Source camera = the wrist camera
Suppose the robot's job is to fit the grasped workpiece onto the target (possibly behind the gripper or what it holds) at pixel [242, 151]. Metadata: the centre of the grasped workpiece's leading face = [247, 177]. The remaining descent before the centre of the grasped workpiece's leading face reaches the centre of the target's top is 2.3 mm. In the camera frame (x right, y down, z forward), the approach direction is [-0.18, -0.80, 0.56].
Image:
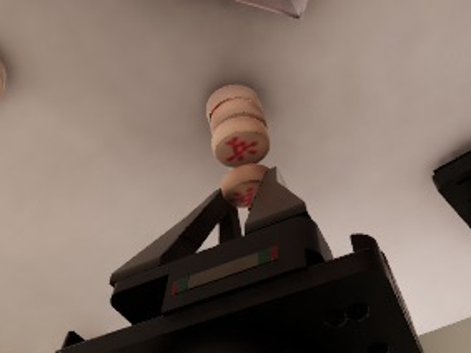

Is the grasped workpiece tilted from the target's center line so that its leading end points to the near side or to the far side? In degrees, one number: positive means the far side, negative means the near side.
-5.2
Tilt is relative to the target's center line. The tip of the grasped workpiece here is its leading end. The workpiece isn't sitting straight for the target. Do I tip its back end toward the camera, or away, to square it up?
Toward
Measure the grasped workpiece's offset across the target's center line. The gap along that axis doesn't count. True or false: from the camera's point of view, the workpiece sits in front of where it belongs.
False
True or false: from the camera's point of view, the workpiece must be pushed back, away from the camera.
False
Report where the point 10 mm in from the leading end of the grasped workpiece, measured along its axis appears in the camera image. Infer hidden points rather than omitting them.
[251, 195]
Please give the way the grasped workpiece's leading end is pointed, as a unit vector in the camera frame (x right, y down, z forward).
[-0.19, -0.85, 0.49]
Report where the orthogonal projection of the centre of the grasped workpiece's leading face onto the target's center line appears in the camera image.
[243, 155]
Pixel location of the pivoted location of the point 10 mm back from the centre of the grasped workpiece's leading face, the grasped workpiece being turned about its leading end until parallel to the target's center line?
[250, 194]
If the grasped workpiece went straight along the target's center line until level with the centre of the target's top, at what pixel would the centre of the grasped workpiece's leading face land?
[246, 174]
